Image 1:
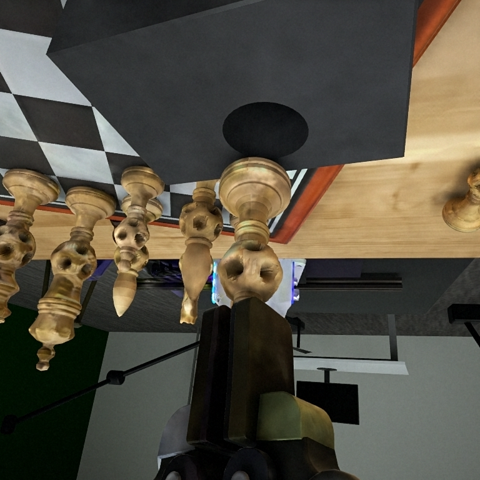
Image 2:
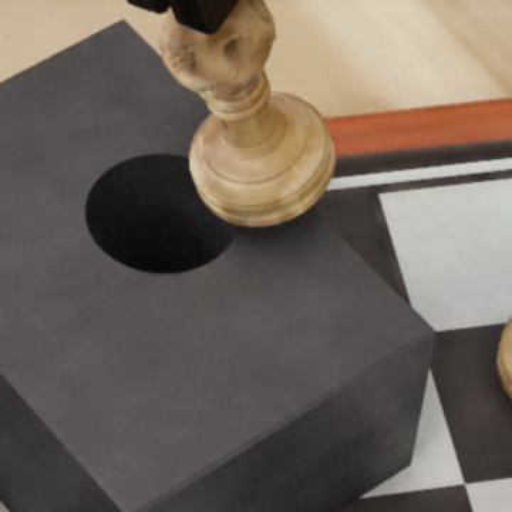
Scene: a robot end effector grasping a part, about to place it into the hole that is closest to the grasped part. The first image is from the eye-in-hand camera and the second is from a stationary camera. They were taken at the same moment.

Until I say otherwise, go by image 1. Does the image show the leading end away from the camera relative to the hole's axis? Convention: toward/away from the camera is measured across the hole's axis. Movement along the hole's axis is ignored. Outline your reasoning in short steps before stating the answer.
Image 1: leading end at [255, 184], hole at [265, 133]
Image 2: leading end at [266, 168], hole at [162, 212]
Let g be the gap along the axis, d the offset away from image 1's camera, and s the offset to the right in image 1
s ≈ -2.4 mm
In image 1 it looks 19.8 mm out along the axis: 0.78 g + 0.63 d + 0.01 s = 19.8
In image 2 it looks 19.9 mm across the axis (right is positive): 0.93 d - 0.36 s = 19.9
Solving: g = 8.9 mm, d = 20.5 mm
Answer: yes

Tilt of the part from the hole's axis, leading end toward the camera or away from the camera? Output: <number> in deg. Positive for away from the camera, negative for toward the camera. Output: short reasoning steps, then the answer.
If it were straight, the part would be seen about 58° from end-on
It's seen about 42° from end-on
Its rear end leans 58 - 42 = 16° toward the camera, so its leading end points away from the camera
Answer: 16

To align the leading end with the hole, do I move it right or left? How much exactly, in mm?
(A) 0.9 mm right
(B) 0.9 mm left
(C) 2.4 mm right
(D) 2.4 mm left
C
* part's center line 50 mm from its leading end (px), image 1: [246, 290]
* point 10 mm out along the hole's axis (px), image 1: [263, 156]
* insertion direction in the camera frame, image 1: [0.08, -0.91, 0.40]
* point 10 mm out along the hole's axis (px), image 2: [164, 180]
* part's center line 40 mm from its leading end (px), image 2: [221, 48]
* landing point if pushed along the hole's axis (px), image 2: [263, 197]
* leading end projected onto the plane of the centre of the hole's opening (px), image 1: [256, 165]

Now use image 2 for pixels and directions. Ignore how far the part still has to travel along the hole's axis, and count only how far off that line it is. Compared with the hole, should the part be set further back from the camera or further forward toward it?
Further forward

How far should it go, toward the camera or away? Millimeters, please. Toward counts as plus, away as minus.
+5.8 mm

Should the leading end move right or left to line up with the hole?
left
